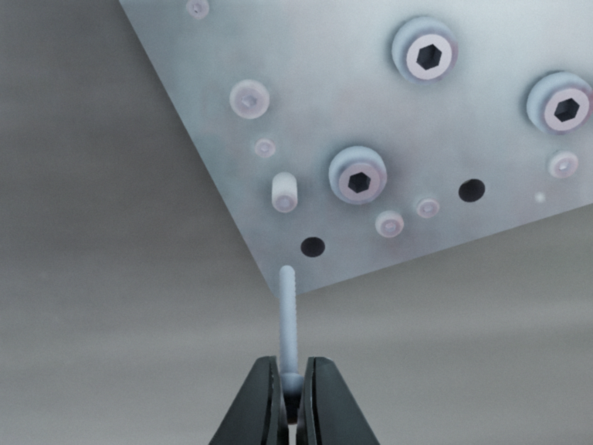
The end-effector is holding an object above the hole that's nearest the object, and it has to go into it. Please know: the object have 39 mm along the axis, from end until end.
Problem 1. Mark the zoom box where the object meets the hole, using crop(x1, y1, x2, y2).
crop(190, 190, 410, 410)
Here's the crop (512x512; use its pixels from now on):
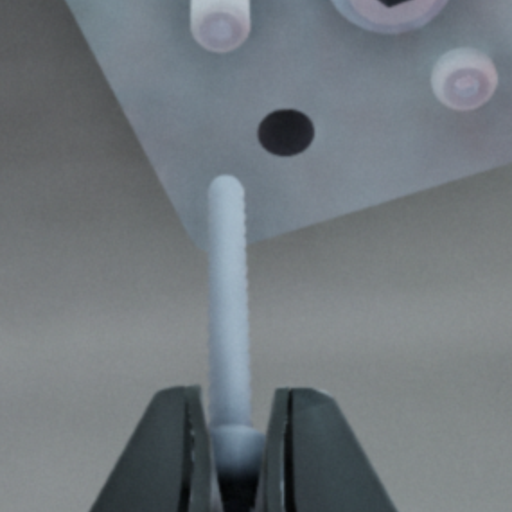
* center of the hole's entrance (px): [286, 133]
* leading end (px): [225, 187]
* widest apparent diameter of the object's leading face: 37 px
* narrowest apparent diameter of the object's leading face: 30 px
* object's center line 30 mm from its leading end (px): [230, 417]
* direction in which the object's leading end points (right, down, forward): [-0.03, -0.51, 0.86]
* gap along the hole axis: 0.0143 m
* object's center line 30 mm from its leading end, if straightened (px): [229, 420]
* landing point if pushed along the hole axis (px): [224, 106]

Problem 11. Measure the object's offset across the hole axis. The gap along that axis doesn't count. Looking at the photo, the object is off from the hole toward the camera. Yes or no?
Yes

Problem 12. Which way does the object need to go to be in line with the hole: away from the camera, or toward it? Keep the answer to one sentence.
It needs to go away from the camera.

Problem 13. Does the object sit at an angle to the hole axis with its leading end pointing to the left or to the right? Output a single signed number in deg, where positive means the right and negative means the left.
-0.1

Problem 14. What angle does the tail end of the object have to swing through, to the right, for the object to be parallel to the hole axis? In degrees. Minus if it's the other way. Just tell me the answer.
-0.1

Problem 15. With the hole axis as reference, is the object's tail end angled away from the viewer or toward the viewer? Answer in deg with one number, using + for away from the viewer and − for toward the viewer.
-0.5
